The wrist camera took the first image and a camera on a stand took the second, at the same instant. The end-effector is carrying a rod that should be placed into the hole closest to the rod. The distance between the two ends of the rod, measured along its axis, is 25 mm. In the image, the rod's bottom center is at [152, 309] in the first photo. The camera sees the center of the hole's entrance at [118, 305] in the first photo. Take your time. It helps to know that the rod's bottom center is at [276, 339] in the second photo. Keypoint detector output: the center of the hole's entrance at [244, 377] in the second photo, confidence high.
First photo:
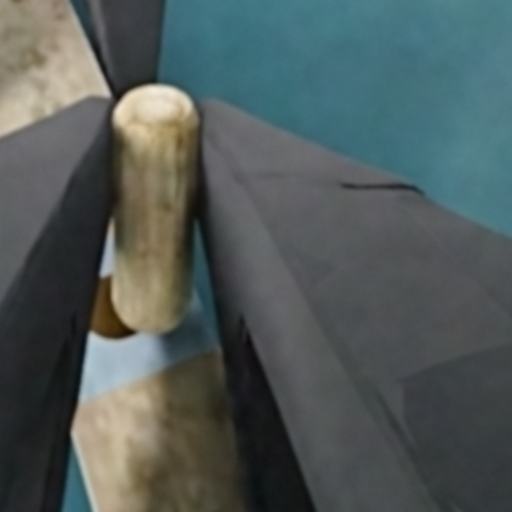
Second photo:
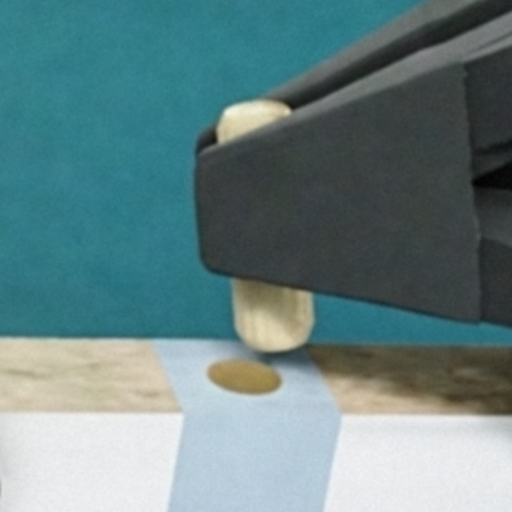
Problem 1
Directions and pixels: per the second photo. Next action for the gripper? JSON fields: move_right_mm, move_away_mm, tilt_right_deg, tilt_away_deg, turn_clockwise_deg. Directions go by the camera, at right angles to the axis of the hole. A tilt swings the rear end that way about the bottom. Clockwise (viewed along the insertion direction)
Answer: {"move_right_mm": -2.7, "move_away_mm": -3.9, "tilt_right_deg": 13, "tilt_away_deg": -6, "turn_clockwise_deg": 0}
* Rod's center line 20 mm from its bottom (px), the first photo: [155, 148]
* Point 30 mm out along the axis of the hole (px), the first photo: [78, 111]
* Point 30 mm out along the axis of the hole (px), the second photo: [282, 112]
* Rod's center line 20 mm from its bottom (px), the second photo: [259, 155]
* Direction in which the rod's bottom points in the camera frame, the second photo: [0.08, 0.93, 0.36]
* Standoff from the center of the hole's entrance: 2.9 mm
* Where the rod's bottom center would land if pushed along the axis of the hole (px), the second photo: [272, 364]
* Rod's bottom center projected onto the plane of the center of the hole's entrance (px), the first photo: [155, 325]

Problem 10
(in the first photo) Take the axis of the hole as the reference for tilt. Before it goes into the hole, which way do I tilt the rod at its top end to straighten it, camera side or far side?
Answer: Camera side

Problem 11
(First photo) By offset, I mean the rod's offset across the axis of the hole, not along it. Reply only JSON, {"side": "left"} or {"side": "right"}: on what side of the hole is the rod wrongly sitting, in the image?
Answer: {"side": "right"}
